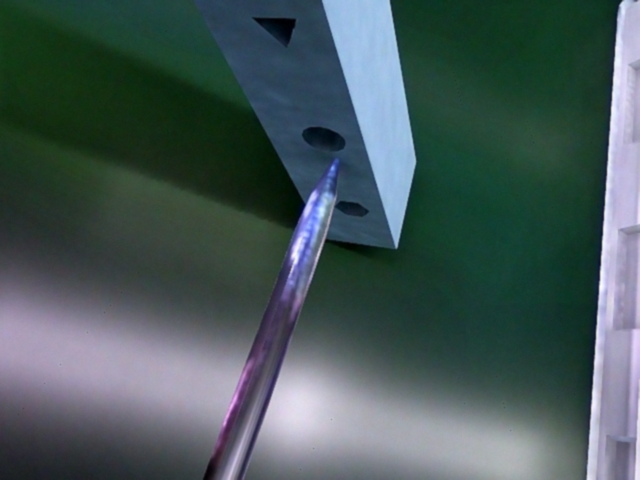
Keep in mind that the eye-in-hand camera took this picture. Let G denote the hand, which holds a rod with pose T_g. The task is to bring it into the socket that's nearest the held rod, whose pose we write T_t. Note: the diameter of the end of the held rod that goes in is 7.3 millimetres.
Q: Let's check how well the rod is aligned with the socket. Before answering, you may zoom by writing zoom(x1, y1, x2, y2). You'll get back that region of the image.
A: zoom(260, 100, 430, 270)
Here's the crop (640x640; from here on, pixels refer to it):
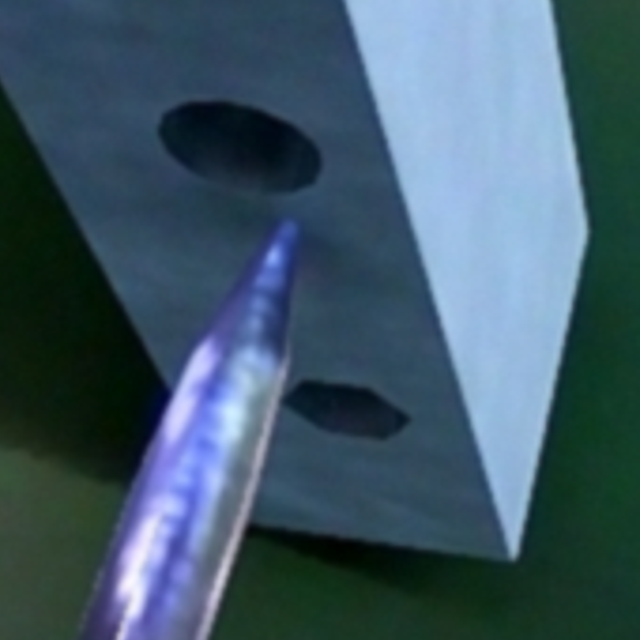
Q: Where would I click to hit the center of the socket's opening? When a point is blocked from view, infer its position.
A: [240, 148]
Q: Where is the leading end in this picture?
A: [287, 227]
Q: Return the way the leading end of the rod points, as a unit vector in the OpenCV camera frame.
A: [0.29, -0.84, 0.45]
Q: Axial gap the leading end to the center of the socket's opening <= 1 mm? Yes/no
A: Yes
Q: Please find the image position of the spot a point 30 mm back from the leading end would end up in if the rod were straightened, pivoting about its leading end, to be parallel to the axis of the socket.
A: [189, 585]
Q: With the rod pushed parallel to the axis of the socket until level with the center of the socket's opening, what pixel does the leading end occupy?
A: [288, 221]
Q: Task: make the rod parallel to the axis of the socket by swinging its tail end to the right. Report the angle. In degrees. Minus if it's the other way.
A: 4
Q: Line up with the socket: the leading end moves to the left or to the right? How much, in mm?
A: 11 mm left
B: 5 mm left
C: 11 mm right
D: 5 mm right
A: B
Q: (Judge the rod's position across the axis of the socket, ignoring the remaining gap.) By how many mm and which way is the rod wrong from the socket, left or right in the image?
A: 5 mm right
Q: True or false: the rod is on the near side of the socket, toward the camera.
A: False
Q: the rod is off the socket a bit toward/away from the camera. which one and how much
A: away, 9 mm
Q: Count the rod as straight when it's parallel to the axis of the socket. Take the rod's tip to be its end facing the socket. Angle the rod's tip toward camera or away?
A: toward
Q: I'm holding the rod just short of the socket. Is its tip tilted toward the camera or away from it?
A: Away from the camera.
